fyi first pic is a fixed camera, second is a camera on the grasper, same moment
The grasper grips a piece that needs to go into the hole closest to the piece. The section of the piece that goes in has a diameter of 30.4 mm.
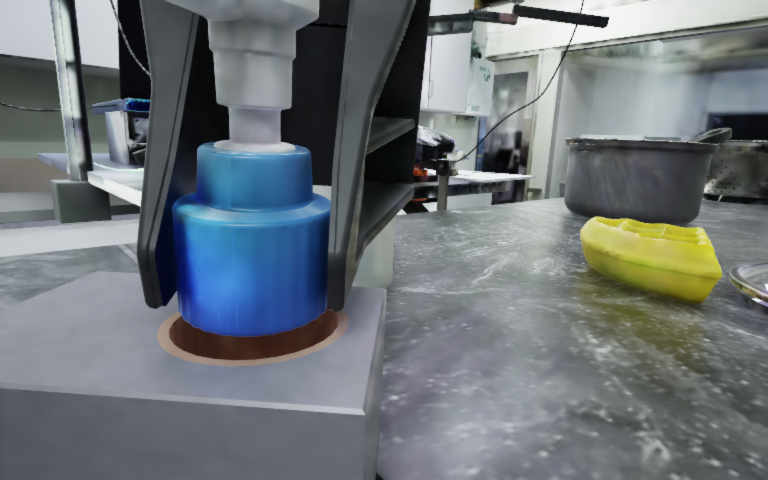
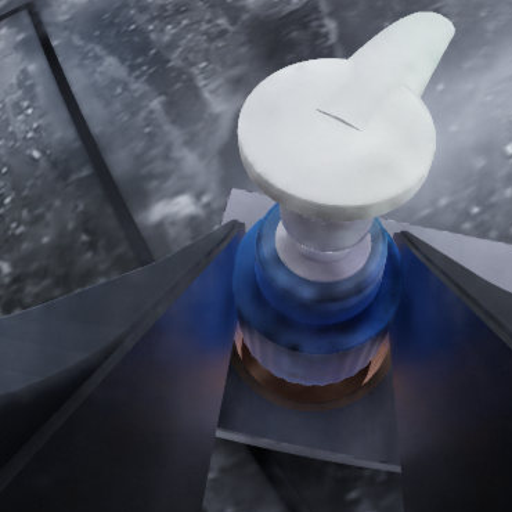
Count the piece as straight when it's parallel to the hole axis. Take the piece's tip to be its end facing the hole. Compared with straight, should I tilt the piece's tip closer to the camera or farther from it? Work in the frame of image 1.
Closer to the camera.
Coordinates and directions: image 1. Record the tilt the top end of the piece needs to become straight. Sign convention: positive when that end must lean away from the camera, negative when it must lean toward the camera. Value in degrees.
6°
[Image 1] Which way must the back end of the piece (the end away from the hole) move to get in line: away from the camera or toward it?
Away from the camera
